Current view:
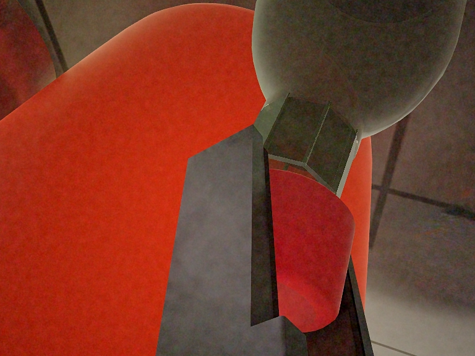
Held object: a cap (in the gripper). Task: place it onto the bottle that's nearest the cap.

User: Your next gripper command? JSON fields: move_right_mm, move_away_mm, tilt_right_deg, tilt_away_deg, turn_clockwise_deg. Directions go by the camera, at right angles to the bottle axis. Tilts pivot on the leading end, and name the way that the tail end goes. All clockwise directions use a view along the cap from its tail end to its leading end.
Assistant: {"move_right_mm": -2.0, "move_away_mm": 0.4, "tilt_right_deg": -5, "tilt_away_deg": 0, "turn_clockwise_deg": 0}
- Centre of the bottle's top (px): (282, 192)
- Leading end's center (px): (285, 208)
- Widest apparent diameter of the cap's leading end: 138 px
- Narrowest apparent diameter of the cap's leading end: 75 px
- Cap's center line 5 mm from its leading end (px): (279, 227)
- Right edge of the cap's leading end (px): (350, 231)
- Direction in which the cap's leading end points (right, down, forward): [0.29, -0.77, 0.57]
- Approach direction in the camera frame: [0.37, -0.74, 0.57]
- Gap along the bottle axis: 4.1 mm
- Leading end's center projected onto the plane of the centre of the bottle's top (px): (291, 195)
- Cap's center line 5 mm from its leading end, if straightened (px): (278, 226)
